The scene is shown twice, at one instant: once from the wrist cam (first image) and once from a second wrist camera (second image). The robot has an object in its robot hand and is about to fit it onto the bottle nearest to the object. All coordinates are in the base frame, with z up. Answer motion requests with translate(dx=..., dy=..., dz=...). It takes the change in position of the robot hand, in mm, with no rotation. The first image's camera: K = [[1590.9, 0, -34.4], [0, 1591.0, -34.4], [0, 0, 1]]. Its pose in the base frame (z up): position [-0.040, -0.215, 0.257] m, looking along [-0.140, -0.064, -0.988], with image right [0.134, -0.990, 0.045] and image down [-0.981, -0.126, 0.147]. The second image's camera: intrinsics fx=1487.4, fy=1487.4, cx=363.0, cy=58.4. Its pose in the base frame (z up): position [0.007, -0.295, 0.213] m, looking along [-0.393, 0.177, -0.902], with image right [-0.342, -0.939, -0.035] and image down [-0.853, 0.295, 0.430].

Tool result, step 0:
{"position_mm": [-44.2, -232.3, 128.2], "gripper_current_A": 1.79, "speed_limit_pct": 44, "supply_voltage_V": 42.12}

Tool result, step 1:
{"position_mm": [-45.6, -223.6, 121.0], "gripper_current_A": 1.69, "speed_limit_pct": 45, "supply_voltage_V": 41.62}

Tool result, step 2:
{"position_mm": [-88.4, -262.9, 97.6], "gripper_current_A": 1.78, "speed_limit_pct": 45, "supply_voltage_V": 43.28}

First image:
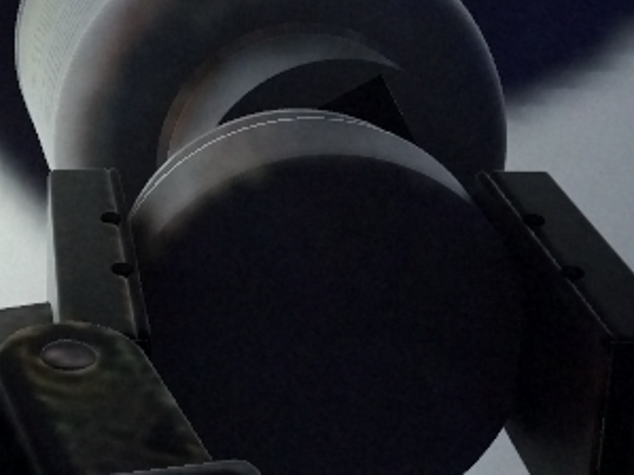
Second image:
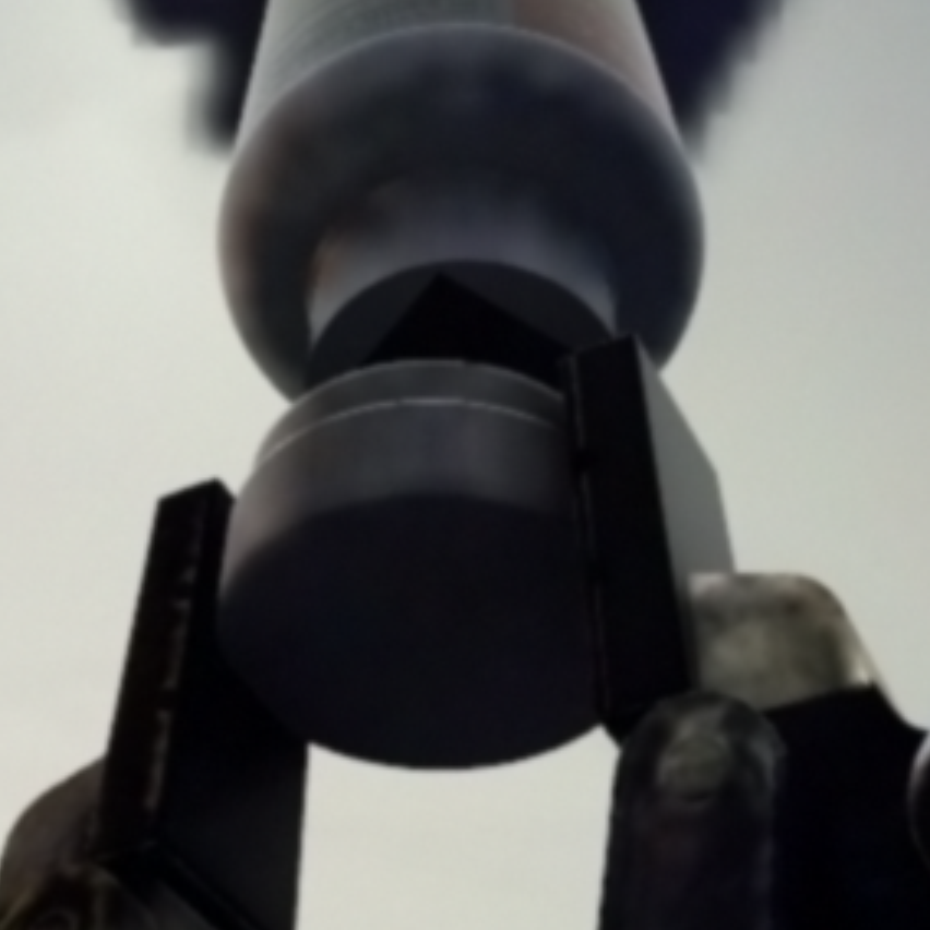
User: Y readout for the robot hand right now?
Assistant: -262.9 mm
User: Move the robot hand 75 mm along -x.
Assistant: translate(dx=-75.0, dy=0.0, dz=0.0)
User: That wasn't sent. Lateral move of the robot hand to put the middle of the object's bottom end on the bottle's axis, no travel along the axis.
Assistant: translate(dx=6.5, dy=-5.5, dz=0.0)
